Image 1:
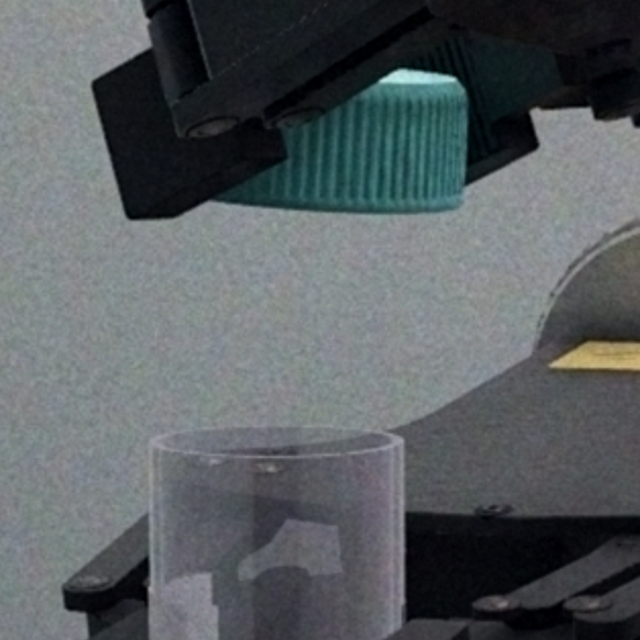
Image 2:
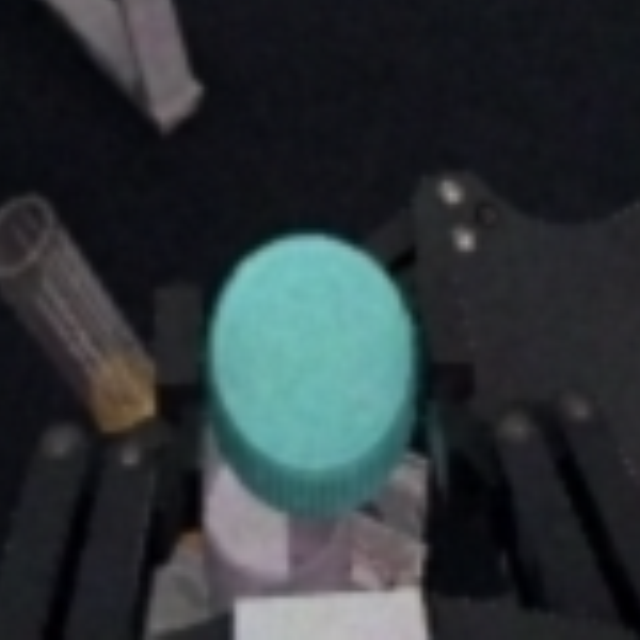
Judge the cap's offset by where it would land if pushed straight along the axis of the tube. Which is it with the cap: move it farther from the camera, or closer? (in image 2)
Move it closer to the camera, 1.3 mm.

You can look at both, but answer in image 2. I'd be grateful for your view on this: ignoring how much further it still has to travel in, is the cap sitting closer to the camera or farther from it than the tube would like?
farther

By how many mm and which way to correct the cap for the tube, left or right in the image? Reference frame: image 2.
6.4 mm left

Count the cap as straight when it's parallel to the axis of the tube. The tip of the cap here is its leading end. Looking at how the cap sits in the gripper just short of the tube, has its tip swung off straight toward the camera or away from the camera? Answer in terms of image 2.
Its tip has swung 6° away from the camera.

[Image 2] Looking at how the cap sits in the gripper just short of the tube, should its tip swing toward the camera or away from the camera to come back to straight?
Its tip should swing 6° toward the camera.
